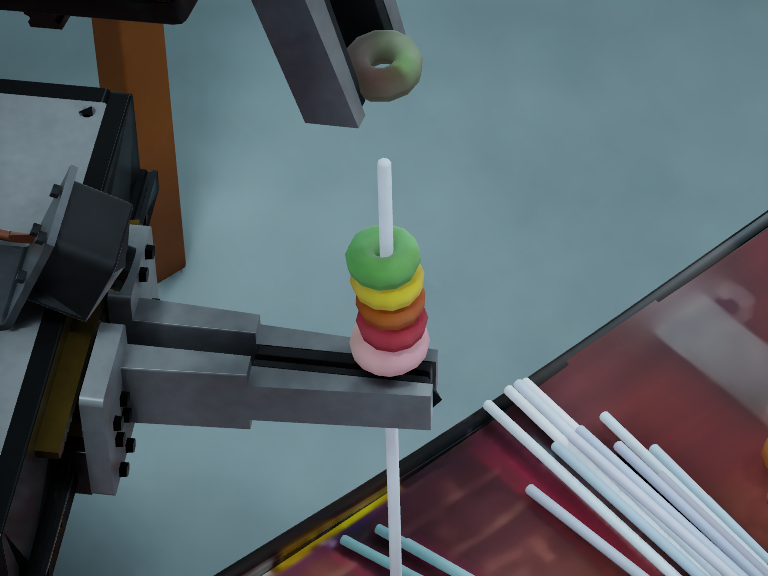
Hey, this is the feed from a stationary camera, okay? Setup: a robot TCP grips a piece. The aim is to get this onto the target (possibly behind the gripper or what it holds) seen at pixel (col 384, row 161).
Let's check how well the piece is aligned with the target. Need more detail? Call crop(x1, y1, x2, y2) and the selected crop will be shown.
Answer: crop(260, 0, 490, 230)
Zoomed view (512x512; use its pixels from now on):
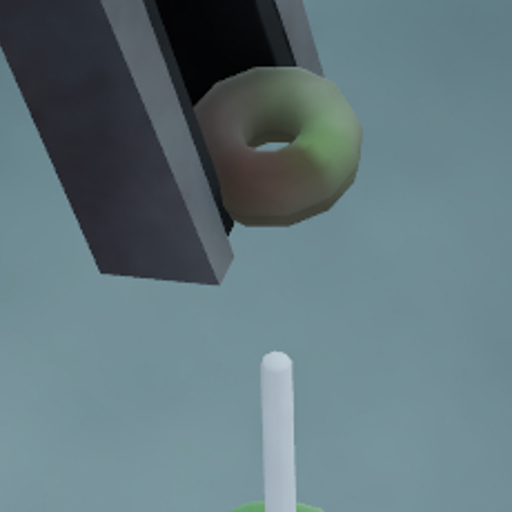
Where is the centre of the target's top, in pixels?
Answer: (276, 359)
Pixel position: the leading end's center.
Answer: (276, 172)
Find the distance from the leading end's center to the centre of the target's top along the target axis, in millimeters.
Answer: 28 mm
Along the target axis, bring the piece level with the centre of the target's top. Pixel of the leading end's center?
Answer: (279, 376)
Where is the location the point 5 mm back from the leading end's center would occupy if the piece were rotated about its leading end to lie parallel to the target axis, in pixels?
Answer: (275, 135)
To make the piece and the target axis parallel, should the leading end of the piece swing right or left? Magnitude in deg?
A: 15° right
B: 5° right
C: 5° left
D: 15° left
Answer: C
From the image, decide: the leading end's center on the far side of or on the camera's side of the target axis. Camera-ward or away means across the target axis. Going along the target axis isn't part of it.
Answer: Camera's side
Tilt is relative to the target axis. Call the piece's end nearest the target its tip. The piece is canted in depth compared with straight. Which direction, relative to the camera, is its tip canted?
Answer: Away from the camera
